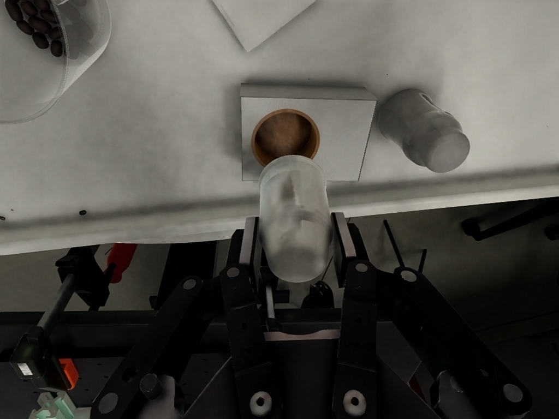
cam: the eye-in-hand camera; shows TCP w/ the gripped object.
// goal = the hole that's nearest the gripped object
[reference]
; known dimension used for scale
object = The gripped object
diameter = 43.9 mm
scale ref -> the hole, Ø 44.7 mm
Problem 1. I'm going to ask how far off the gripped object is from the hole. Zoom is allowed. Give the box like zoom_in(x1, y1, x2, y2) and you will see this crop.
zoom_in(180, 60, 400, 280)
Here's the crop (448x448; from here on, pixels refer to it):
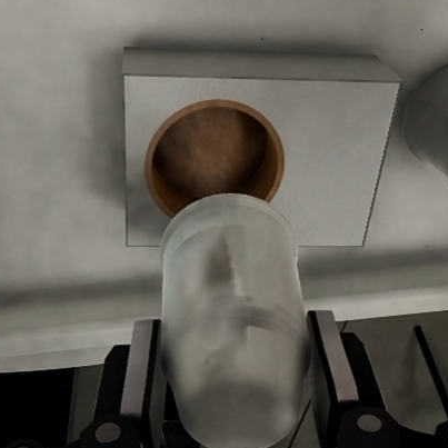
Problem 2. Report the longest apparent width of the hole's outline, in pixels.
128
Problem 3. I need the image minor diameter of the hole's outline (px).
117
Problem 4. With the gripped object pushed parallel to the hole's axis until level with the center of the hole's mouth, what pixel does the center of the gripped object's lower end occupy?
(217, 203)
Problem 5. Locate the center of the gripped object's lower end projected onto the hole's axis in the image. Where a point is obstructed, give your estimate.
(226, 216)
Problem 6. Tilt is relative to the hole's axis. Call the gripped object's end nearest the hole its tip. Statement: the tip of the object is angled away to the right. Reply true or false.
true
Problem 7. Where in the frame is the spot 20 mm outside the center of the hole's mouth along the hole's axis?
(221, 195)
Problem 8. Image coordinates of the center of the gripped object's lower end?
(228, 252)
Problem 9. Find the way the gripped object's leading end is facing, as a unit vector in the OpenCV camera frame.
[-0.01, -0.62, 0.78]
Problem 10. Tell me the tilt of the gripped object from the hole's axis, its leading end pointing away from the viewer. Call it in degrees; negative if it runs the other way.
-0.7
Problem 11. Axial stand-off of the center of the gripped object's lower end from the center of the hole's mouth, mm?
33.9 mm
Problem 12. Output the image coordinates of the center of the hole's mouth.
(215, 169)
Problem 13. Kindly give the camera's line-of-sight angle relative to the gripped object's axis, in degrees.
33.9
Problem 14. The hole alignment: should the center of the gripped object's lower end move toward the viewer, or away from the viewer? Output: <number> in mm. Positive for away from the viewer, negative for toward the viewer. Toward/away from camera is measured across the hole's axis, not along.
-13.3
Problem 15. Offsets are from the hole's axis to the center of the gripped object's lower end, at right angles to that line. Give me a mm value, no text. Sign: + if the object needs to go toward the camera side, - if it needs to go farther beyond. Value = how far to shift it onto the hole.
13.3
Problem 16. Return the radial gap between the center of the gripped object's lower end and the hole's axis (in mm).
13.5
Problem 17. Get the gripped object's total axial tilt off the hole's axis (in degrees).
5.0
